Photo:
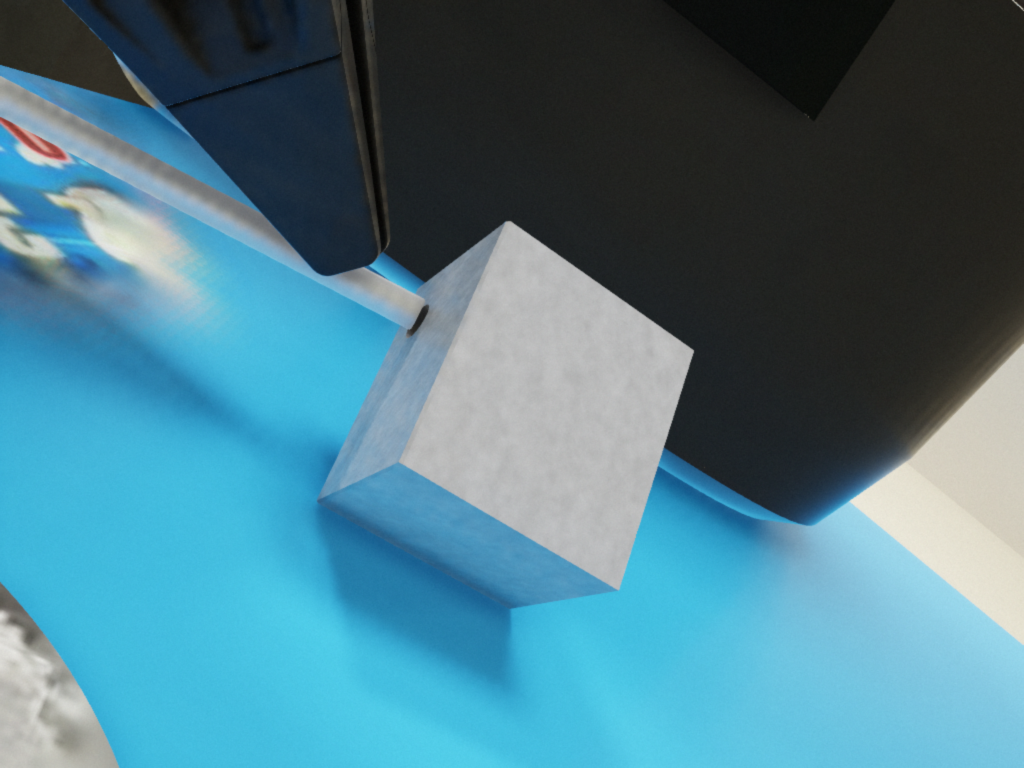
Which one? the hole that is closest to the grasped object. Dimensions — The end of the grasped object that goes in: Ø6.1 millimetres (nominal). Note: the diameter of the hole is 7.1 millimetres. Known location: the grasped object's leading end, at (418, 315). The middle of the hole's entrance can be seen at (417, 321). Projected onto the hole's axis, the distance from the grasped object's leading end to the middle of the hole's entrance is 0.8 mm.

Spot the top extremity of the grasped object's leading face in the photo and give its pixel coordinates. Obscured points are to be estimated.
(426, 299)

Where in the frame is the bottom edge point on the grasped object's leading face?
(410, 330)

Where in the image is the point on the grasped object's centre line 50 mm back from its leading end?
(155, 176)

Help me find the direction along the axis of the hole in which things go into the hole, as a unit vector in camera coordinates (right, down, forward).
[0.79, 0.51, 0.33]

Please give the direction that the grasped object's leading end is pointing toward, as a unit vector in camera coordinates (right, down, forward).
[0.88, 0.46, 0.11]

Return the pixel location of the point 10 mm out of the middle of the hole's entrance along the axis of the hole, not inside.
(369, 290)

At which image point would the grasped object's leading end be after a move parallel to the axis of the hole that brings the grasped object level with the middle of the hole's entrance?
(422, 317)

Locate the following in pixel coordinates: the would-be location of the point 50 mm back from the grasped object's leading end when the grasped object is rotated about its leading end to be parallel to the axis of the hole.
(158, 148)

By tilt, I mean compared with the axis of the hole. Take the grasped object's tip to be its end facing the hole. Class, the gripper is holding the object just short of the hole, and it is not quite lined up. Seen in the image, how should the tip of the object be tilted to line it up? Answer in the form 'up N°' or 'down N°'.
down 5.0°

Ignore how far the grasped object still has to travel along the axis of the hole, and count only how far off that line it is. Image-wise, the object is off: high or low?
High

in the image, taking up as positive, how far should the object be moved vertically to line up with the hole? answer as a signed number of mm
-1 mm

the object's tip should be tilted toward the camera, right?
no

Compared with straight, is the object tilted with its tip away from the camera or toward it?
It's tilted with its tip toward the camera.

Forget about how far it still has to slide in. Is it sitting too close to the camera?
Yes

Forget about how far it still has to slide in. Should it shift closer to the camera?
No

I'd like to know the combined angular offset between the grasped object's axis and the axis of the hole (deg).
13.9°
